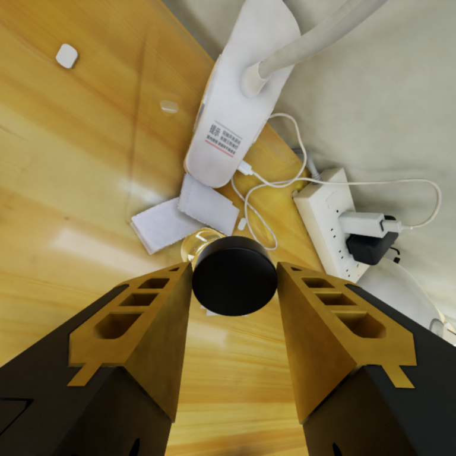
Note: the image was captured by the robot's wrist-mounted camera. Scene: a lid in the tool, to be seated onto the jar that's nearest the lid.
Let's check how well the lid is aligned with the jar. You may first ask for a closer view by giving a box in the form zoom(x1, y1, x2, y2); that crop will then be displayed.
zoom(140, 160, 320, 340)
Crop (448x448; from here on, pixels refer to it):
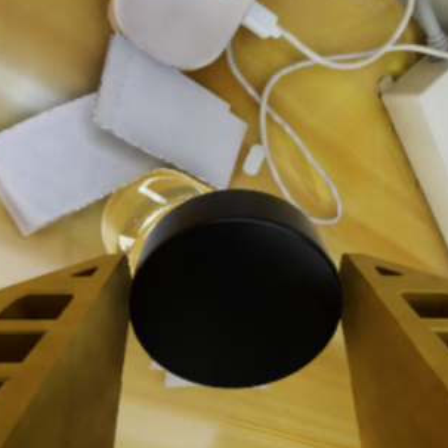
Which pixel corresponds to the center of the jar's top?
(198, 267)
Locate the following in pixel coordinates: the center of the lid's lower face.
(233, 274)
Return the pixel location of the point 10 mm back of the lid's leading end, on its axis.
(235, 302)
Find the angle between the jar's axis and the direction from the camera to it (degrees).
31
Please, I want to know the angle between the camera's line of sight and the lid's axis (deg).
39
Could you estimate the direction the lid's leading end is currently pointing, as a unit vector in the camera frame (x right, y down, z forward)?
[-0.02, -0.40, 0.92]
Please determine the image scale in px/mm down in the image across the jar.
2.9
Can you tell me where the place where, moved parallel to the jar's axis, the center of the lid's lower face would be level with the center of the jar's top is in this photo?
(196, 239)
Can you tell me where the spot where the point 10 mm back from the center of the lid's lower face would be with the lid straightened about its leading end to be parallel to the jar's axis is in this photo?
(251, 291)
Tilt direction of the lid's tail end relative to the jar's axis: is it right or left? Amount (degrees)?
21° left
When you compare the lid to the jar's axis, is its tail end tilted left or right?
Left
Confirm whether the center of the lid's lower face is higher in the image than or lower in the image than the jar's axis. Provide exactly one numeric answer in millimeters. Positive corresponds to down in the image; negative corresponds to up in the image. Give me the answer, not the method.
-9.5
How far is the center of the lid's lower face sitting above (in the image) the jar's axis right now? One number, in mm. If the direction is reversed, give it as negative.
9.5
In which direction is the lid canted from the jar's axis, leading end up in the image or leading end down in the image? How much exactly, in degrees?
14° up
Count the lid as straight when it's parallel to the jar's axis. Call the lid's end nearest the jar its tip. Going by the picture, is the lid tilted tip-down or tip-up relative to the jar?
tip-up
